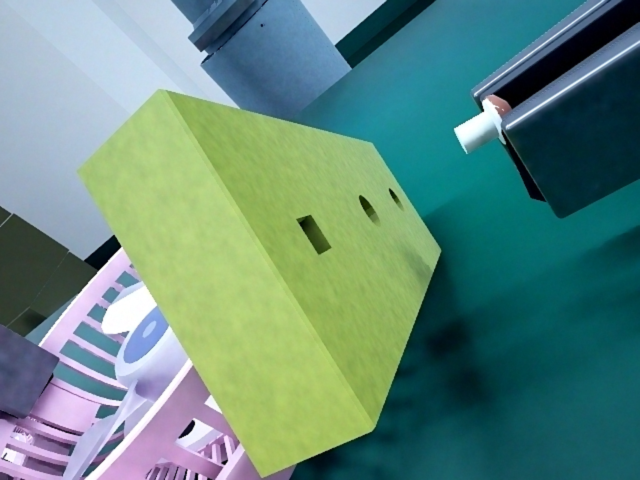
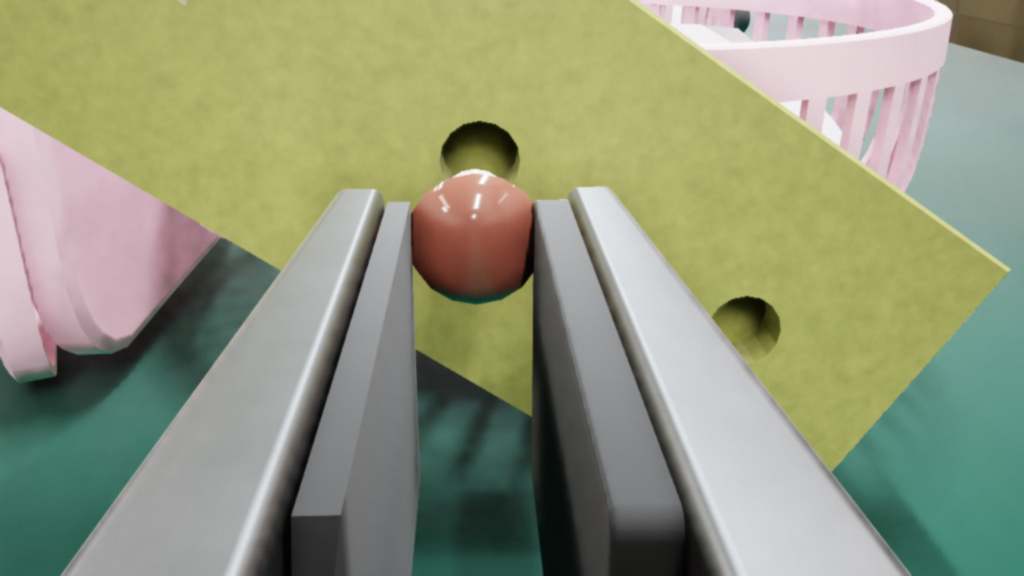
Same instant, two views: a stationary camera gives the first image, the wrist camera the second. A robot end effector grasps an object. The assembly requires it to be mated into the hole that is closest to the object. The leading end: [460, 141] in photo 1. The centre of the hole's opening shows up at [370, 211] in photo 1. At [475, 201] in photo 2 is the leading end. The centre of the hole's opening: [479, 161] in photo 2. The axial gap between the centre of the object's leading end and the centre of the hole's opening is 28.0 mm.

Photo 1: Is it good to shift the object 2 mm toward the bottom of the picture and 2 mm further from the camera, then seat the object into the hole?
Not yet. Swing the object's rear end 5 degrees toward the top of the picture and 3 degrees nearer to the camera, pivoting on its leading end. Then make that move, and guide it straight in.
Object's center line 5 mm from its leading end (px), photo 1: [480, 130]
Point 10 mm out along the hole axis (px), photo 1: [402, 190]
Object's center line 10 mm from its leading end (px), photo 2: [476, 243]
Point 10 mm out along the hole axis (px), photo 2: [480, 181]
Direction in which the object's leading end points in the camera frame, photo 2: [-0.04, -0.45, 0.89]
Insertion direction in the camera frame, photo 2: [-0.03, -0.36, 0.93]
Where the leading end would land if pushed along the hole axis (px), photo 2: [475, 139]
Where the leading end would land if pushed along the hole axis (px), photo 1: [364, 205]
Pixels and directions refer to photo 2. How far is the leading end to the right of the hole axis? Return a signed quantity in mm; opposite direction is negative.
-1
